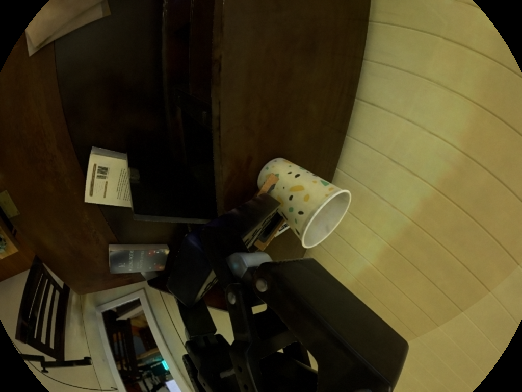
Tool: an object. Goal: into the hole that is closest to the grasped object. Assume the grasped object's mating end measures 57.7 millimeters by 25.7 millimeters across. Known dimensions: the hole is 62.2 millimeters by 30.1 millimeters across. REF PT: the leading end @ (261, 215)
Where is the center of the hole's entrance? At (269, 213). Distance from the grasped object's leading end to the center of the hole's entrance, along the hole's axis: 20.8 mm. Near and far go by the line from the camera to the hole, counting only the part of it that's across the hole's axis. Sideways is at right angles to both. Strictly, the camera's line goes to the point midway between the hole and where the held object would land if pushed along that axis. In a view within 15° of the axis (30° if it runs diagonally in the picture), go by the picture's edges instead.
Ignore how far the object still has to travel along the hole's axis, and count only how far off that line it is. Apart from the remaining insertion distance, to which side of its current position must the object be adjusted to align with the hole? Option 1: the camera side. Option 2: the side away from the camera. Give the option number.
1
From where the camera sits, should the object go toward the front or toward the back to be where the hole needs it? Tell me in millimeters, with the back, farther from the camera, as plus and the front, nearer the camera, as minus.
-2.1 mm
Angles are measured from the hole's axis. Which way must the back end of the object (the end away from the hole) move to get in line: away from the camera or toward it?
Toward it
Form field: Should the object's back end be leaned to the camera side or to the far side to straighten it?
The back end should be leaned 5° to the camera side.
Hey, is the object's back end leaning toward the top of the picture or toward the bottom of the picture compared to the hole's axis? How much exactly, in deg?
4° down
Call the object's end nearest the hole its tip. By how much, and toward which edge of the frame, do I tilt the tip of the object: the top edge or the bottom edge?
4° toward the bottom edge
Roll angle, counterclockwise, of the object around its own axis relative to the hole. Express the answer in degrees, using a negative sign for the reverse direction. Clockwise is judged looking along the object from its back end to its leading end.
1
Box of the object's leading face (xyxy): [244, 192, 281, 237]
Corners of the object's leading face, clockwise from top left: (265, 192), (281, 203), (258, 237), (244, 226)
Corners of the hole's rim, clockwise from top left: (273, 187), (292, 201), (265, 238), (247, 225)
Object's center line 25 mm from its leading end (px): (254, 222)
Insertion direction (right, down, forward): [0.30, -0.08, 0.95]
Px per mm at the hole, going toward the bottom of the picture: 0.8
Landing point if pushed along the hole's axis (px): (266, 213)
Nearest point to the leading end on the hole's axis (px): (264, 216)
